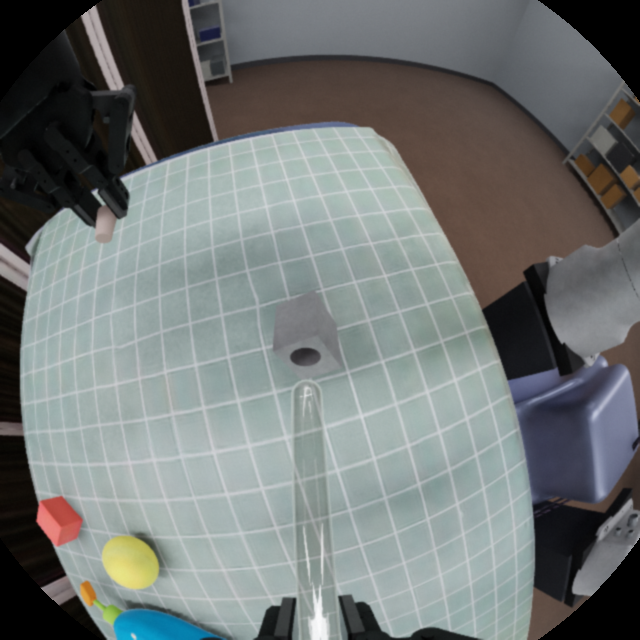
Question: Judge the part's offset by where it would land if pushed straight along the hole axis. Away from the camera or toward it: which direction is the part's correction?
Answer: Away from the camera.
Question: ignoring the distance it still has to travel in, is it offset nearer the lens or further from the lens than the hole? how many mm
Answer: nearer the lens, 2 mm
